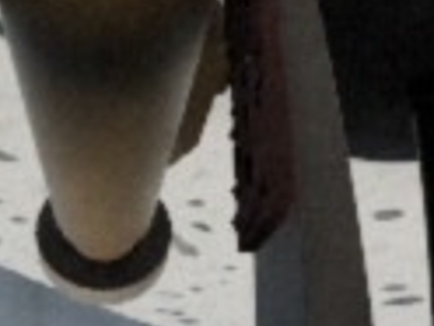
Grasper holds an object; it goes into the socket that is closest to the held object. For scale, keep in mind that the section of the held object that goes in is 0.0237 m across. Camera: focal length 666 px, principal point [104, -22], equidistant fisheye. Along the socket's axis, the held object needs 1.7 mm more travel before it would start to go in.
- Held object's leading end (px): [103, 228]
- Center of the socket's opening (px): [103, 228]
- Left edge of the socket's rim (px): [65, 227]
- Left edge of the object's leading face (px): [68, 227]
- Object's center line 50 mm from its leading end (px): [104, 170]
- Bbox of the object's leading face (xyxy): [68, 195, 139, 262]
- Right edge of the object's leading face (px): [139, 229]
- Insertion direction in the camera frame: [-0.01, 0.73, 0.68]
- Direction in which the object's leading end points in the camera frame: [-0.01, 0.63, 0.78]
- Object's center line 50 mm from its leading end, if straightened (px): [105, 144]
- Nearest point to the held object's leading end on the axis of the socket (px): [103, 226]
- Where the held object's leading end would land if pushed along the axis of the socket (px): [103, 230]
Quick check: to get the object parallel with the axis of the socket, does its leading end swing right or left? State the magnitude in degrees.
0 degrees
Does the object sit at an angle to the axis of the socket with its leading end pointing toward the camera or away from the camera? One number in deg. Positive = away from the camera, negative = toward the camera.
8
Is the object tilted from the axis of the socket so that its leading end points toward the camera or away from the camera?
Away
